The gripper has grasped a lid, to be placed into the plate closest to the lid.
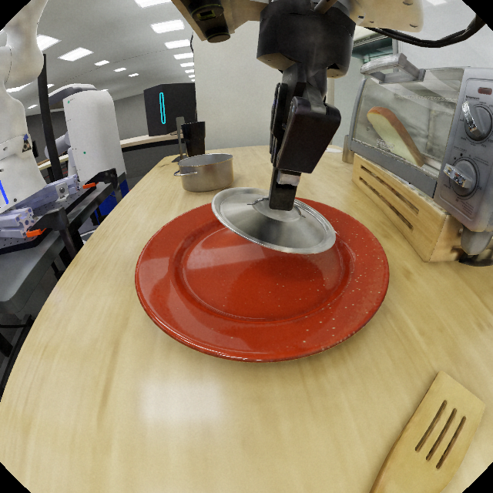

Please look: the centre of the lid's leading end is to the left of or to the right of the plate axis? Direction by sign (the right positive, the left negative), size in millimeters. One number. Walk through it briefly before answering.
Bottom at (274, 217), plate at (261, 240)
Gap along the axis ≈ 25.3 mm
Pushed straight in, it lands at (274, 240)
Its miss has a component of 13.0 px to the right
Scale that way ≈ 0.99 px/mm
Offset = 13.0 / 0.99 = 13.1 mm
=> 13.1
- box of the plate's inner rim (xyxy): [140, 195, 382, 350]
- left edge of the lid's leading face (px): (218, 204)
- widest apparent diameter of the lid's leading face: 114 px
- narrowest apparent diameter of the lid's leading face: 49 px
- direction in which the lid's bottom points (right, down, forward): [-0.23, 0.80, 0.55]
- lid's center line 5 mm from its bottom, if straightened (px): (274, 213)
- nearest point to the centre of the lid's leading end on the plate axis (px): (260, 218)
